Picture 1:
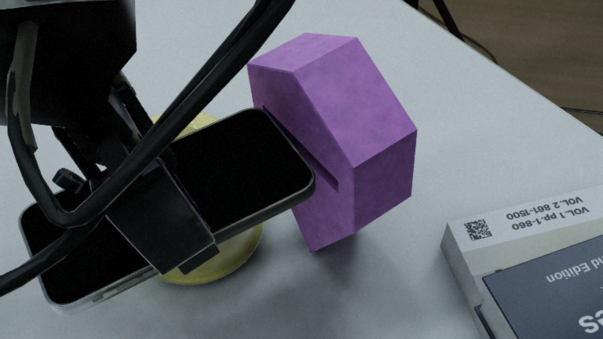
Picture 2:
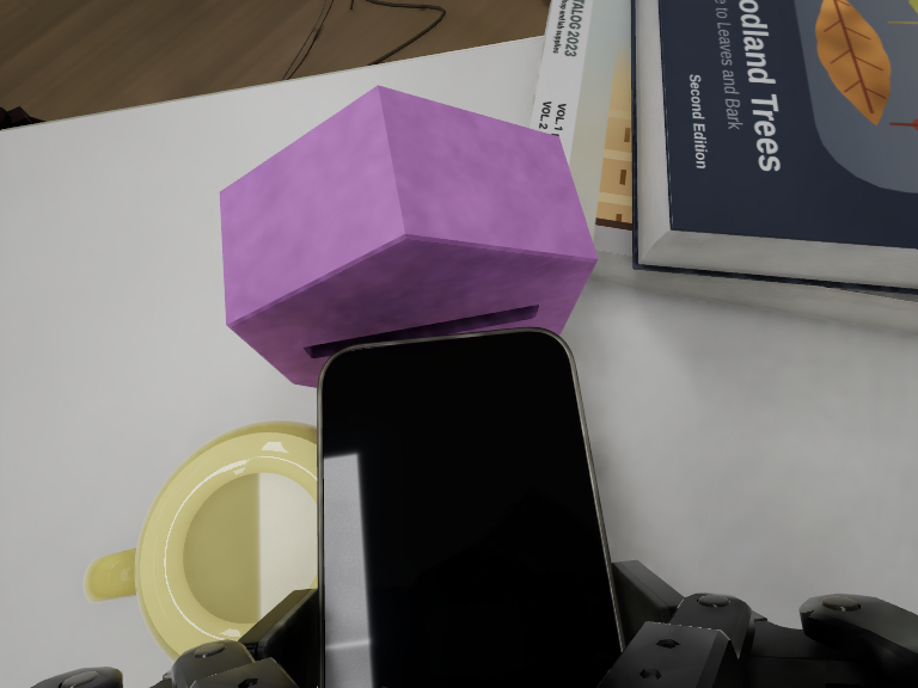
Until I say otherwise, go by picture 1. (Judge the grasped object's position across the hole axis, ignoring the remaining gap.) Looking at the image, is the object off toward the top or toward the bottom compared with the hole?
It's off toward the top of the image.
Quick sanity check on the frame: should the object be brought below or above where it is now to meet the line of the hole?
Below
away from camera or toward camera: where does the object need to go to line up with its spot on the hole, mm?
away from camera, 13 mm
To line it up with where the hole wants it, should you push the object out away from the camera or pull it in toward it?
Push out
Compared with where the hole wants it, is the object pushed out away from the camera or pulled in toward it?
Pulled in
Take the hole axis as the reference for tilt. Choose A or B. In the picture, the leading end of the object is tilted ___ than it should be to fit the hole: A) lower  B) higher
A
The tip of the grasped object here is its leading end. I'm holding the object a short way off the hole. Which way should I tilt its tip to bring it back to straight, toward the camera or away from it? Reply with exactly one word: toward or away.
away
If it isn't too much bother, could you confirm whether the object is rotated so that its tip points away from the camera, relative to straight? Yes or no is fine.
No
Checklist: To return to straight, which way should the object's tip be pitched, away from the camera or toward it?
The tip should be pitched 3° away from the camera.
